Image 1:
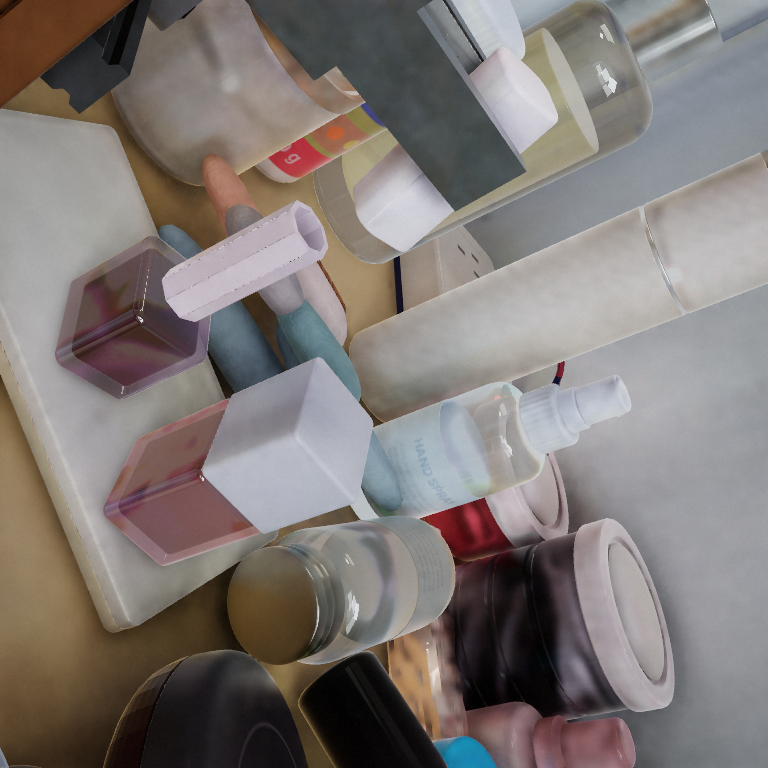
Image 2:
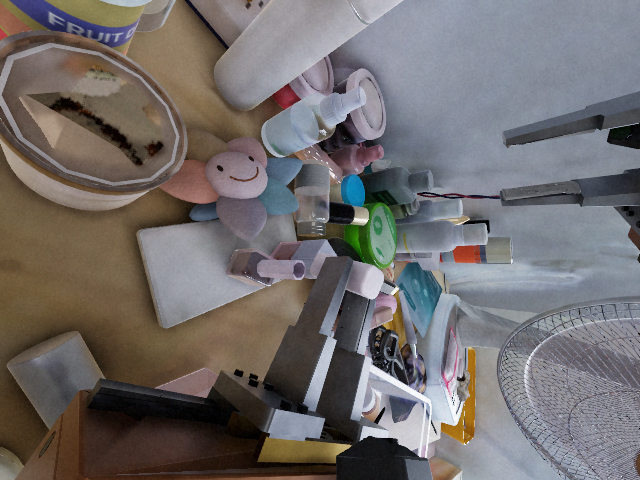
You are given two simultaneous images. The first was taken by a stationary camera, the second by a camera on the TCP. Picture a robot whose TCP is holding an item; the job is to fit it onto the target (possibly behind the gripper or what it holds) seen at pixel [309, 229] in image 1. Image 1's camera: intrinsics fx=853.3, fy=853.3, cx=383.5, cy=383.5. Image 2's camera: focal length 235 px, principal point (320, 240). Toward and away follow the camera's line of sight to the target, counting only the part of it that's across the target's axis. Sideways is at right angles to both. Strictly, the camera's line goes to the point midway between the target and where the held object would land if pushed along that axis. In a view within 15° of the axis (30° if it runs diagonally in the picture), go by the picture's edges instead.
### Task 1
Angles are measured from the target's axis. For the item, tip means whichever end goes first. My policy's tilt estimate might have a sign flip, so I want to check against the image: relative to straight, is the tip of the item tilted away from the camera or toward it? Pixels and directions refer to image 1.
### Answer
The tip is tilted away from the camera.
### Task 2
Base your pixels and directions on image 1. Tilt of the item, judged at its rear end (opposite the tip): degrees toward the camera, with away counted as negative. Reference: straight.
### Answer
4°
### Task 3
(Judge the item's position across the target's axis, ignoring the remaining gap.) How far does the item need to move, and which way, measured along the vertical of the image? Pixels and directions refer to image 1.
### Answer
5 mm toward the top
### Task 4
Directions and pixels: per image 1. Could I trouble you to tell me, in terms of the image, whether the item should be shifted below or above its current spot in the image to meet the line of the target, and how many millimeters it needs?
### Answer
Above, 5 mm
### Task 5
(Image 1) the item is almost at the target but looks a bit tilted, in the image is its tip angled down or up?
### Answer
its tip is angled down.
